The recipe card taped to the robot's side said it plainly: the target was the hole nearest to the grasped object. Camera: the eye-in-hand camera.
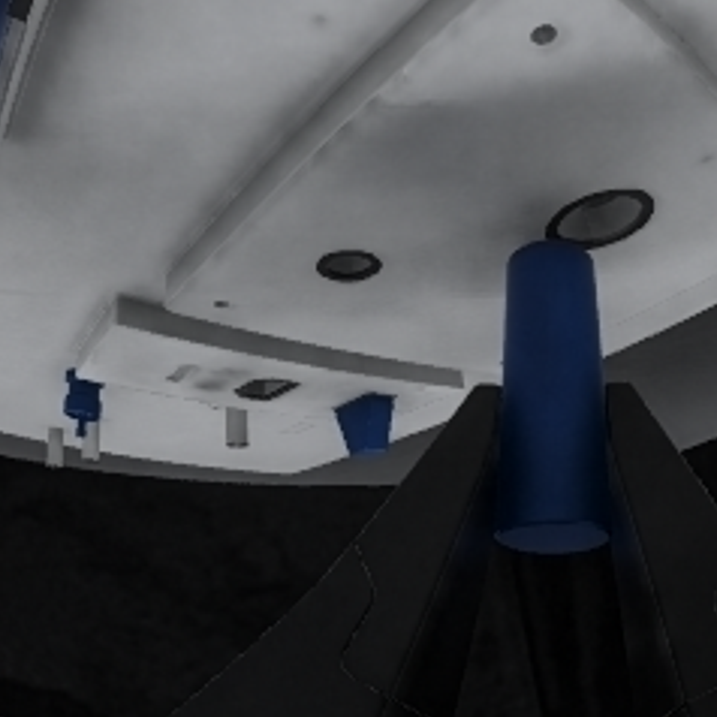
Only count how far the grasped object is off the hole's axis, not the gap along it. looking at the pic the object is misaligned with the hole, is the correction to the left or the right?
to the right

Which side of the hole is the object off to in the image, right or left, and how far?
Left, 11.4 mm

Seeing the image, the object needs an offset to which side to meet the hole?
The right

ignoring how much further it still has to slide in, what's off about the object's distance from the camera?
it's too close

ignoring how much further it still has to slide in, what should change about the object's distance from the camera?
make it farther

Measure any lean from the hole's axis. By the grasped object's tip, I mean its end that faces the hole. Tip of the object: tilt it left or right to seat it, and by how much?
Left by 8.2°

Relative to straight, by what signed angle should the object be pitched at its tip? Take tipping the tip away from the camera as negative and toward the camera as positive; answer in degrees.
+16.8°
